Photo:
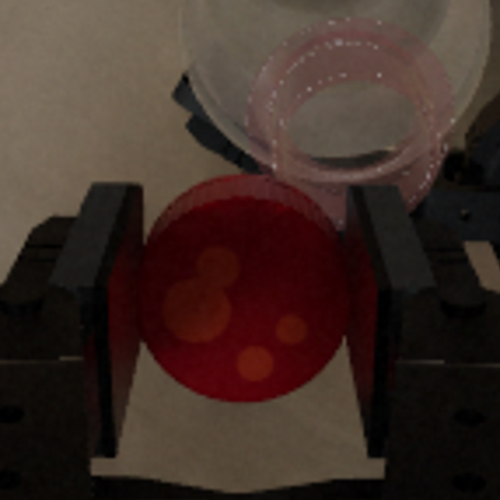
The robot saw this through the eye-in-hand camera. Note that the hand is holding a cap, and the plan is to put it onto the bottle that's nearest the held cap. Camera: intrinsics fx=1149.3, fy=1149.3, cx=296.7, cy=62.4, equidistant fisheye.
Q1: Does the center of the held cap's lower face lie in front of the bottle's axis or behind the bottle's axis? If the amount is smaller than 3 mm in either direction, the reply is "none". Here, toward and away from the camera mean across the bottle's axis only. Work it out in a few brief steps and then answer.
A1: Leading end at (243, 272), bottle at (357, 154)
Gap along the axis ≈ 6.5 mm
Pushed straight on, it lands at (244, 253)
Its miss has a component of 90.2 px away from the viewer
Scale that way ≈ 6.27 px/mm
Offset = 90.2 / 6.27 = 14.4 mm
=> Behind

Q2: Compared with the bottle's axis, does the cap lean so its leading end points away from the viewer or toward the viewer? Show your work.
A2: If it were straight, the cap would be seen about 27° from end-on
It's seen about 16° from end-on
Its rear end leans 27 - 16 = 11° toward the viewer, so its leading end points away from the viewer
=> Away
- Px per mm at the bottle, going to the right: 6.9
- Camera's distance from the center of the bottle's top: 16.6 cm
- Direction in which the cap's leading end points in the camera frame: [-0.05, -0.09, 0.99]
